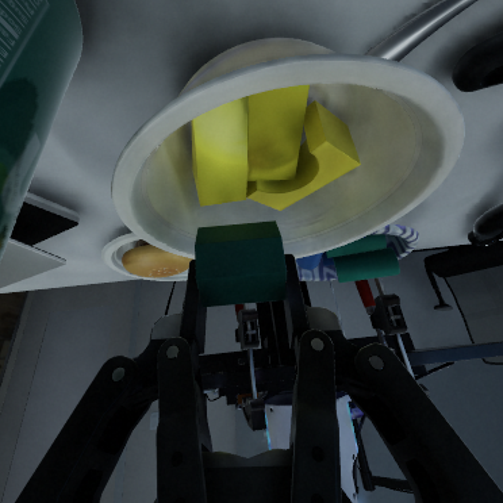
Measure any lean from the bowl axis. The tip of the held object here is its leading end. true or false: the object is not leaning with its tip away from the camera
true
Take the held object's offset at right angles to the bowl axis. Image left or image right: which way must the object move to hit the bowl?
Image right
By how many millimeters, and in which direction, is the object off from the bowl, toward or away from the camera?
8.9 mm away from the camera
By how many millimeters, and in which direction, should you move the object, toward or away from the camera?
8.9 mm toward the camera
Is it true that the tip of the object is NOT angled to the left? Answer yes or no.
yes
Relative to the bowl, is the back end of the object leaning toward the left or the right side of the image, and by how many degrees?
Toward the left side, 2 degrees
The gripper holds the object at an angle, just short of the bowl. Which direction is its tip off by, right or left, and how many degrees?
Right, 2 degrees
